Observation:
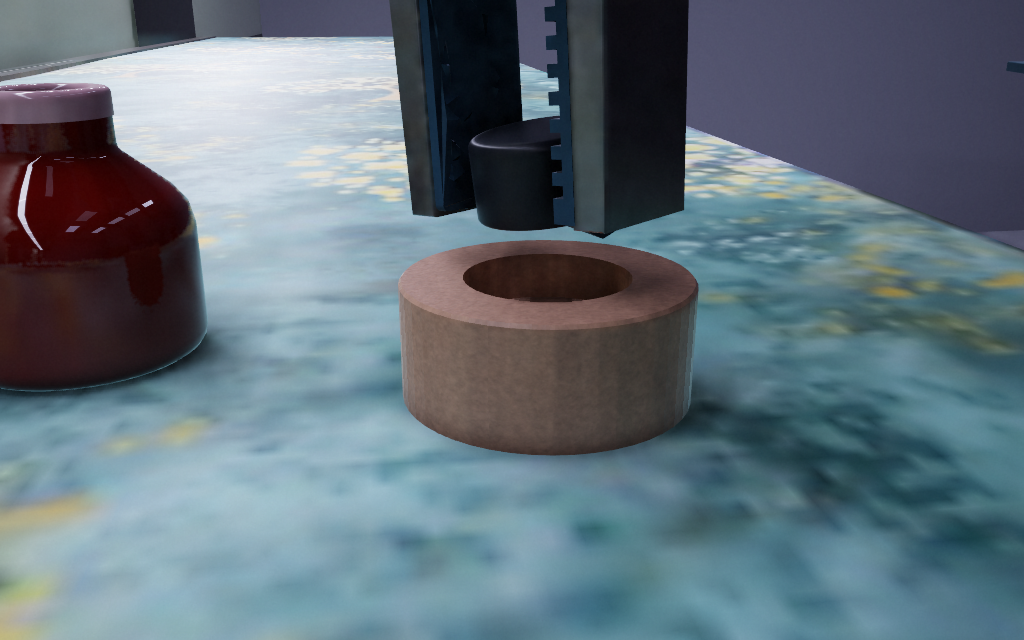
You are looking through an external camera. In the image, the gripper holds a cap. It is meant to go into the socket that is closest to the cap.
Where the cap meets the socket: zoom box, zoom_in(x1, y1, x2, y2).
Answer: zoom_in(380, 50, 710, 380)
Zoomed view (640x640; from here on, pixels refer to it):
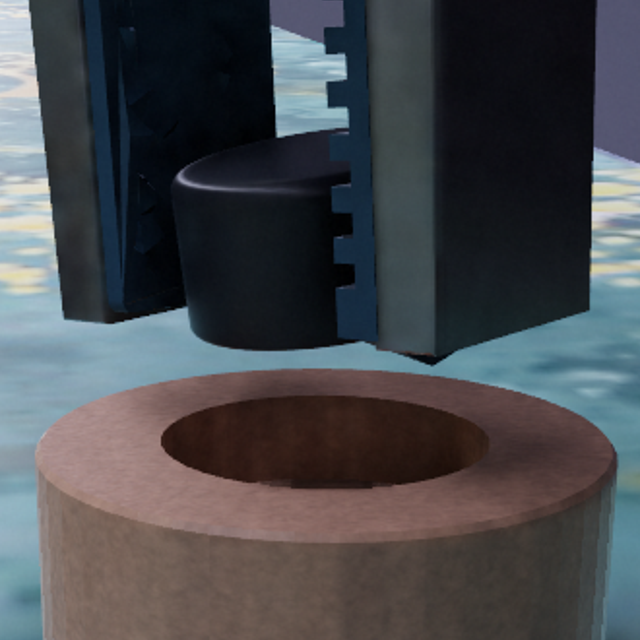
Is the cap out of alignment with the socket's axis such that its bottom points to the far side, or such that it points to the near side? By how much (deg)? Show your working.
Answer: Bottom at (331, 307)
10 mm back along its center line: (316, 198)
If it were straight, that would be at (333, 196)
The difference has a component of 0.9 px to the near side
At about 1.72 px/mm, that's 0.9 / 1.72 = 0.5 mm
Its rear end leans asin(0.5 / 10) = 3° that way, so its bottom points to the far side
Final answer: far side, 3 degrees
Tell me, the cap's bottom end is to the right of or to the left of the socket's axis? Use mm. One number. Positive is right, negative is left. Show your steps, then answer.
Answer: Bottom at (331, 307), socket at (324, 438)
Gap along the axis ≈ 10.2 mm
Pushed straight in, it lands at (330, 415)
Its miss has a component of 5.0 px right
Scale that way ≈ 11.05 px/mm
Offset = 5.0 / 11.05 = 0.5 mm
Final answer: +0.5
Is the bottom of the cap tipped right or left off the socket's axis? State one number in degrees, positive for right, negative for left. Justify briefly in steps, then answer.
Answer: Bottom at (331, 307)
10 mm back along its center line: (316, 198)
If it were straight, that would be at (333, 196)
The difference has a component of 16.8 px left
At about 11.29 px/mm, that's 16.8 / 11.29 = 1.5 mm
Its rear end leans asin(1.5 / 10) = 9° that way, so its bottom points right
Final answer: +9
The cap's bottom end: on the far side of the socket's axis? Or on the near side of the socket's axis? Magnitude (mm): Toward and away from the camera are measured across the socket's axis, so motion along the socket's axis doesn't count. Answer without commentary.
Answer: far side, 7.5 mm
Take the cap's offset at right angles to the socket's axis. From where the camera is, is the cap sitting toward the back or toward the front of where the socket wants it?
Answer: back
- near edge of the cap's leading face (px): (332, 348)
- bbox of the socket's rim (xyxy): [161, 395, 489, 488]
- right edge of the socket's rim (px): (489, 439)
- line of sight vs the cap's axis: 75 degrees
